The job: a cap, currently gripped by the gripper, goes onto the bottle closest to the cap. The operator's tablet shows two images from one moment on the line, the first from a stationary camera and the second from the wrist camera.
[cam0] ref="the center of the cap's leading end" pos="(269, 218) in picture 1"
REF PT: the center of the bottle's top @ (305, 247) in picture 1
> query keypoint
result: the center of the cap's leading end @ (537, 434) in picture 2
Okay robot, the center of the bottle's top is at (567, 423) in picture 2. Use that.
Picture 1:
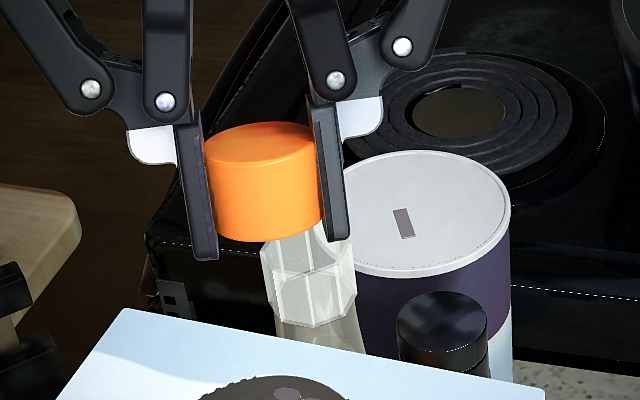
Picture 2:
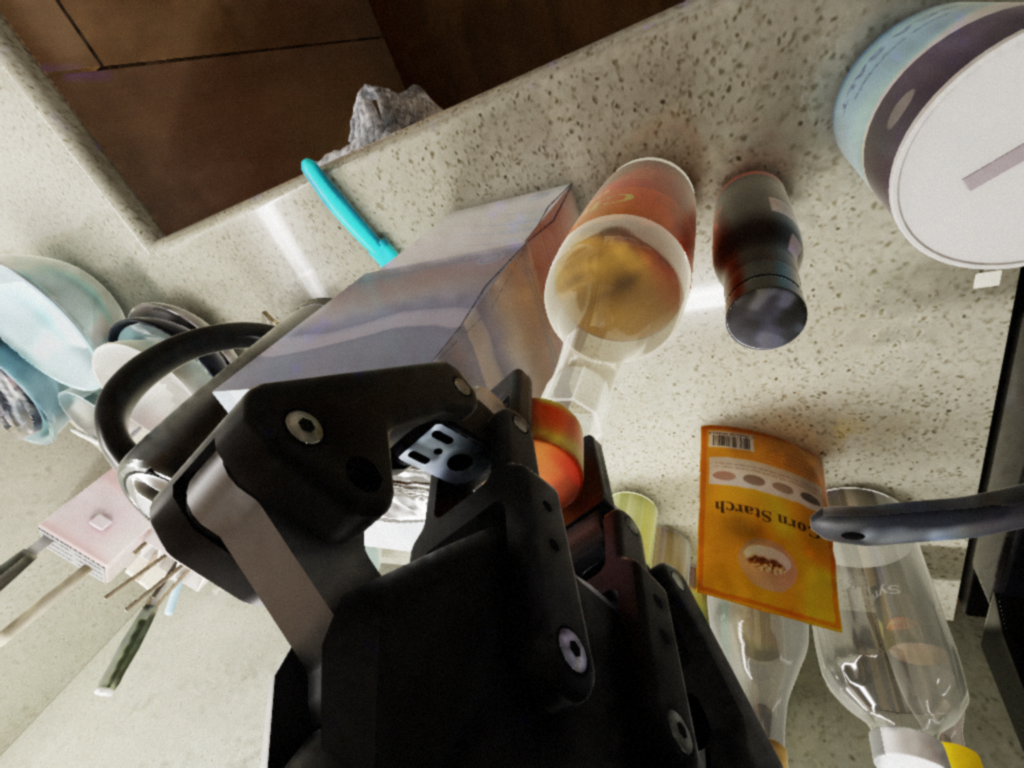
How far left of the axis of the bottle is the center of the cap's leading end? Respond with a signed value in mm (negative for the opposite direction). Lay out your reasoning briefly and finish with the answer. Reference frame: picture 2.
Leading end at (537, 434), bottle at (567, 423)
Gap along the axis ≈ 13.2 mm
Pushed straight on, it lands at (548, 410)
Its miss has a component of 23.0 px left
Scale that way ≈ 2.79 px/mm
Offset = 23.0 / 2.79 = 8.2 mm
=> 8.2
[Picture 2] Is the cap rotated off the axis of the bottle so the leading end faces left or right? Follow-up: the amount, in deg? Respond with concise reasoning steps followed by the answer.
Leading end at (537, 434)
10 mm back along its center line: (534, 453)
If it were straight, that would be at (529, 455)
The difference has a component of 4.5 px right
At about 3.11 px/mm, that's 4.5 / 3.11 = 1.4 mm
Its rear end leans asin(1.4 / 10) = 8° that way, so its leading end points left
=> 8° left
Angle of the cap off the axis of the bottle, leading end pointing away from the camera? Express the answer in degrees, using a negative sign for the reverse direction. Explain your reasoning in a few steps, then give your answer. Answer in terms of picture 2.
If it were straight, the cap would be seen about 47° from end-on
It's seen about 37° from end-on
Its rear end leans 47 - 37 = 10° closer to the camera, so its leading end points farther from the camera
=> 10
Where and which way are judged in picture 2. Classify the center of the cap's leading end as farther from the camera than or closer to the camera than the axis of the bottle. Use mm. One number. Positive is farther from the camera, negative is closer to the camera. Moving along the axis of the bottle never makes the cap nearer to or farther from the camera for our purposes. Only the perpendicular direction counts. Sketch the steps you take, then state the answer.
Picture 2: leading end at (537, 434), bottle at (567, 423)
Picture 1: leading end at (269, 218), bottle at (305, 247)
Let g be the gap along the axis, d the offset away from picture 2's camera, and s the offset to the right in picture 2
s ≈ -8.2 mm
In picture 2 it looks 6.9 mm out along the axis: 0.7 g + 0.72 d + 0.02 s = 6.9
In picture 1 it looks 9.1 mm out along the axis: 0.78 g - 0.53 d + 0.33 s = 9.1
Solving: g = 13.1 mm, d = -3.0 mm
=> -3.0
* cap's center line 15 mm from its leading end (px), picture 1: (262, 167)
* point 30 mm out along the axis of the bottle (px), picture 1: (291, 159)
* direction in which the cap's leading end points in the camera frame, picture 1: [0.11, 0.91, 0.39]
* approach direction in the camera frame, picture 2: [0.32, -0.60, 0.74]
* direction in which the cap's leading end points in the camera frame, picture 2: [0.15, -0.50, 0.85]
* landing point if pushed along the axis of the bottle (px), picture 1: (275, 256)
